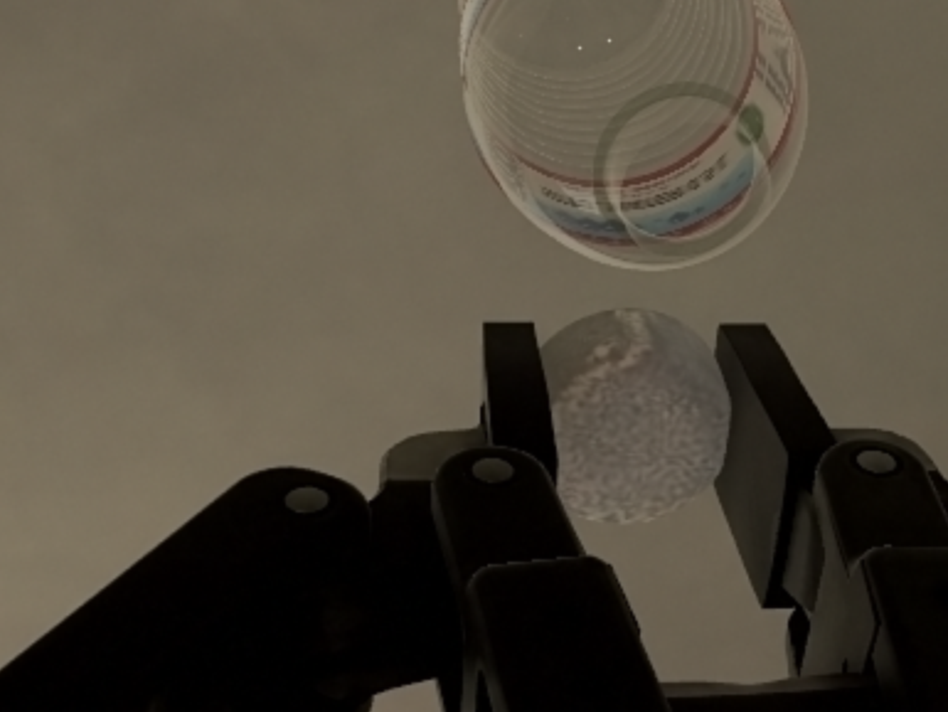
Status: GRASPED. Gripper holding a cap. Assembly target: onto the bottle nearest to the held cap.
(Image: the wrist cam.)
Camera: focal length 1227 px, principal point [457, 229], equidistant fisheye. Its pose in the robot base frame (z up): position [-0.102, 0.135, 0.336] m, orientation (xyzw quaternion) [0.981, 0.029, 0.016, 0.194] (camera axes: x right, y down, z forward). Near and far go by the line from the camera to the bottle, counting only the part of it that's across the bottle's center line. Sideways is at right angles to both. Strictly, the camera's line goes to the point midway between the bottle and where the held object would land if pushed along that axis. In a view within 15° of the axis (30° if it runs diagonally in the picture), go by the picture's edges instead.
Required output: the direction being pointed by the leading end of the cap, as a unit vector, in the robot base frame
[0.00, 0.01, -1.00]

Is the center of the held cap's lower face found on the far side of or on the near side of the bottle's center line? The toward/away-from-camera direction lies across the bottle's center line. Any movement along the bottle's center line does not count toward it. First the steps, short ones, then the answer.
Leading end at [620, 398], bottle at [696, 196]
Gap along the axis ≈ 16.8 mm
Pushed straight on, it lands at [605, 342]
Its miss has a component of 101.9 px to the far side
Scale that way ≈ 6.13 px/mm
Offset = 101.9 / 6.13 = 16.6 mm
So: far side

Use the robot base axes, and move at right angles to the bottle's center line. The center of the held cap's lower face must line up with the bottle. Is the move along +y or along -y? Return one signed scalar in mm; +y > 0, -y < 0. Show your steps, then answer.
Move right ≈ 20.3 mm, along [0.89, 0.45, 0.00]
Move to the far side ≈ -16.6 mm, along [0.45, -0.89, 0.00]
y: 20.3 × 0.45 + -16.6 × -0.89 = 23.9 mm
So: 23.9

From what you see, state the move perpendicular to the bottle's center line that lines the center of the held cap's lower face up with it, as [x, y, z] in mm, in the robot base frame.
[10.7, 24.0, 0.0]

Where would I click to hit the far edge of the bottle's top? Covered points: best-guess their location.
[720, 262]

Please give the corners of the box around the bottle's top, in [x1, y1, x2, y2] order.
[619, 121, 771, 267]

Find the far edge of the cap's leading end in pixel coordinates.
[652, 475]

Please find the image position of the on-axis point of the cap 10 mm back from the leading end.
[630, 437]

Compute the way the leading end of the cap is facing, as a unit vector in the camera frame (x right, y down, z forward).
[-0.02, -0.39, 0.92]

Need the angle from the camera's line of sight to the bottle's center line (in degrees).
24 degrees

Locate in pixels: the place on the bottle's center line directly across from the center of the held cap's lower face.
[721, 241]
